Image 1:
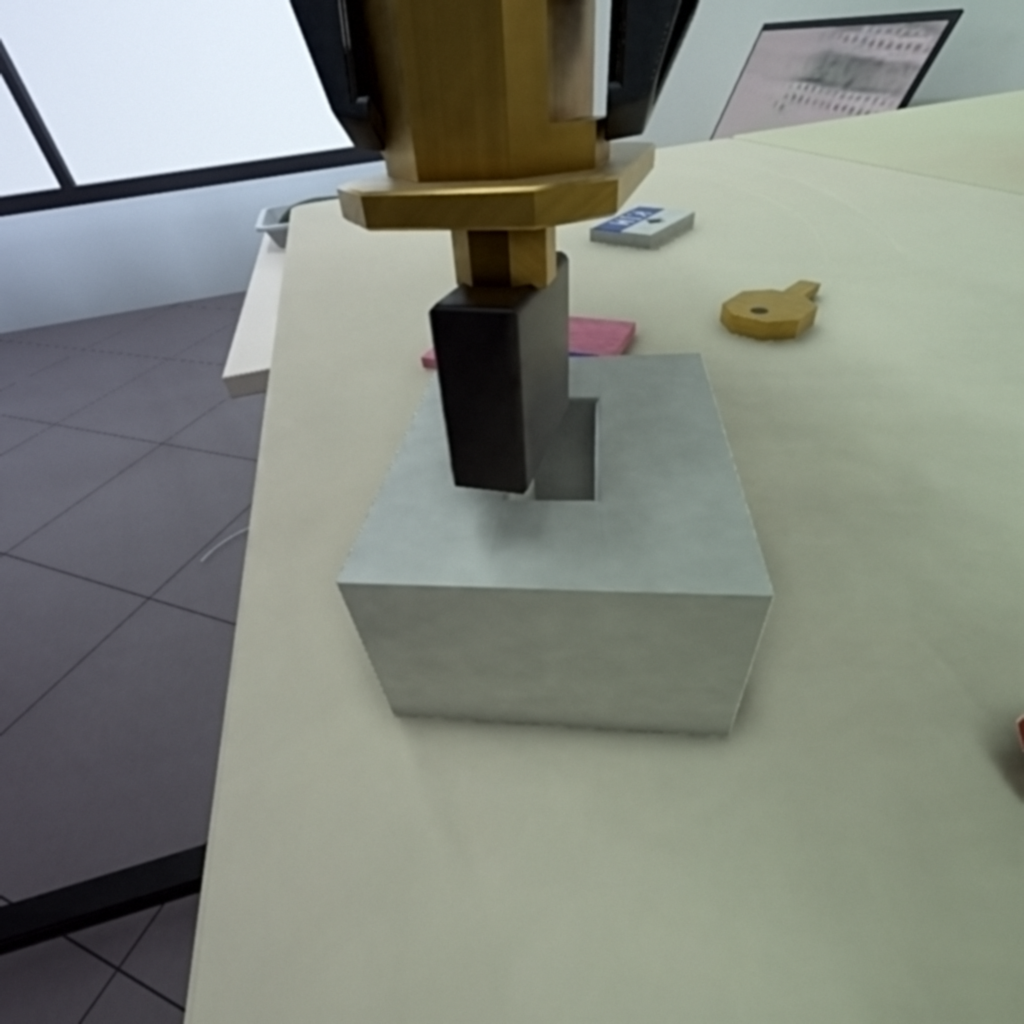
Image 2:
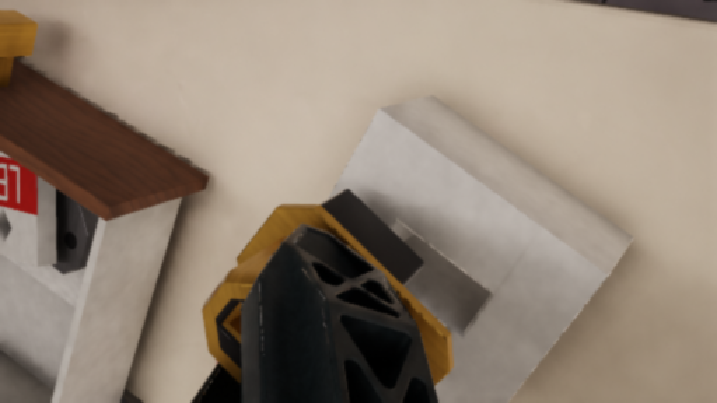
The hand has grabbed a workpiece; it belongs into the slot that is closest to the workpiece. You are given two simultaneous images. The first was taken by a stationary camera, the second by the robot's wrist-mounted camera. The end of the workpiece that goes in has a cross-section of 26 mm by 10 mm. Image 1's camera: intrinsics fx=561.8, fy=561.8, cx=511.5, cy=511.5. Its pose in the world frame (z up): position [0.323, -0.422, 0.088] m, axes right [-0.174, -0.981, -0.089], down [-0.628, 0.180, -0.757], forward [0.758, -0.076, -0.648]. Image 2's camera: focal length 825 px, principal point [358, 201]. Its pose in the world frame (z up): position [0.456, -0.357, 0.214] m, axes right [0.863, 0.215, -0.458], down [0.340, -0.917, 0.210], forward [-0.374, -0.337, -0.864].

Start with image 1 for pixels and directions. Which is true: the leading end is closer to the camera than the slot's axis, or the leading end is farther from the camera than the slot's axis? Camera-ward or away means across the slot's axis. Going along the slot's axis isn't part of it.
Closer
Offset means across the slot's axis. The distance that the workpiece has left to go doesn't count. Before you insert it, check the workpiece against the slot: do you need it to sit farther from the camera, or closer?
Farther
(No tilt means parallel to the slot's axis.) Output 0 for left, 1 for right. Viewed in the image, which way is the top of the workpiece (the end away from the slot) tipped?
1
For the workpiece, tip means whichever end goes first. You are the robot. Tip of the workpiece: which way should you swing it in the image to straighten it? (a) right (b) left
a
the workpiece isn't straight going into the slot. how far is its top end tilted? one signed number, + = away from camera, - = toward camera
+4°
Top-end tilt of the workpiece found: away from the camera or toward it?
The top end is tilted 4° away from the camera.
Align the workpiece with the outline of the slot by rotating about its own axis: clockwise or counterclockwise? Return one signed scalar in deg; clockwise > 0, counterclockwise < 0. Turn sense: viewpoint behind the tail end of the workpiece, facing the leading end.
-10
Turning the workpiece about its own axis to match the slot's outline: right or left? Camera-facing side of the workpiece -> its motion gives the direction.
Right
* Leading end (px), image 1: [516, 444]
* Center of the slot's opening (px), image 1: [557, 442]
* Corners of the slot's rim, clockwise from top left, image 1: [524, 399], [598, 397], [598, 498], [505, 498]
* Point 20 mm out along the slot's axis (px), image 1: [552, 329]
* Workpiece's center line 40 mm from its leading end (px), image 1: [495, 94]
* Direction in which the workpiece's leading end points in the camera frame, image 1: [0.06, 0.80, 0.59]
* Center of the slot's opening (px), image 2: [428, 277]
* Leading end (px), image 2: [375, 237]
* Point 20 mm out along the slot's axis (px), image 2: [394, 302]
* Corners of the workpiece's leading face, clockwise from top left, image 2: [348, 185], [427, 262], [402, 288], [325, 213]
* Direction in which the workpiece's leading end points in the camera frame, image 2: [0.41, -0.27, 0.87]
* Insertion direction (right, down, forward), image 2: [0.46, -0.21, 0.86]
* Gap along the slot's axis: 9.4 mm
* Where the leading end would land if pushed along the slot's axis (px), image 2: [392, 227]
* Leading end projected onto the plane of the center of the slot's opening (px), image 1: [521, 496]
